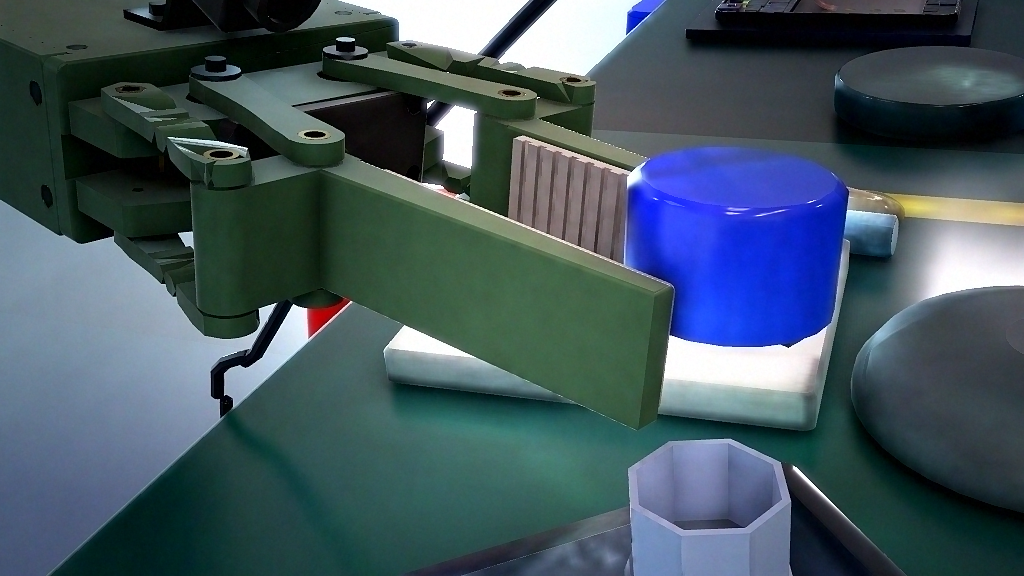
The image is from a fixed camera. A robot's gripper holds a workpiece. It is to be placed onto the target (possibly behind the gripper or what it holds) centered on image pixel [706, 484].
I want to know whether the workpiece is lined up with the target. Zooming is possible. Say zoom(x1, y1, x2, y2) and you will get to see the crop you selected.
zoom(410, 86, 900, 576)
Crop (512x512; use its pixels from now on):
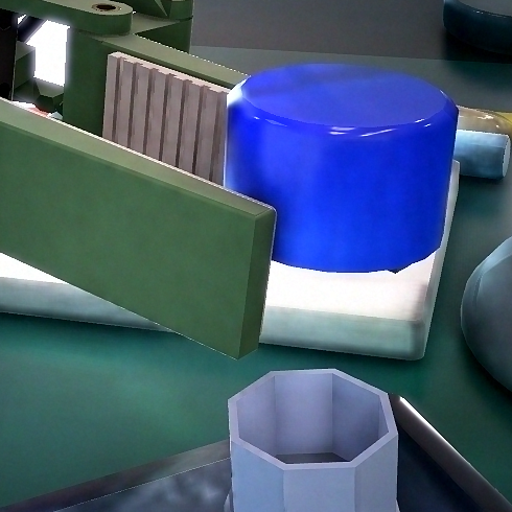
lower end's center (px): [331, 224]
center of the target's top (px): [310, 416]
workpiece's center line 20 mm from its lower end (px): [341, 103]
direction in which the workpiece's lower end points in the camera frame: [0.00, 0.92, 0.40]
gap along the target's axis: 33.0 mm
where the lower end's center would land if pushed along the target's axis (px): [331, 396]
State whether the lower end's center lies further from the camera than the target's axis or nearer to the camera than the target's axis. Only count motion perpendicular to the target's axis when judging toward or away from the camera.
further
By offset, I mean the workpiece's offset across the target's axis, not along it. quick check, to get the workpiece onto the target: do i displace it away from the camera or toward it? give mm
toward the camera, 5.7 mm
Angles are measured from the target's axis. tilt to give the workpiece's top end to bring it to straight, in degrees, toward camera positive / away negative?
+4.2°
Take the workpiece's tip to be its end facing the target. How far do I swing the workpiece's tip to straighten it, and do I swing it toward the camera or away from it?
4.2°, away from the camera
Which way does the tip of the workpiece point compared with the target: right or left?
Left
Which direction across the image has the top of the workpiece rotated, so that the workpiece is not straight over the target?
Right
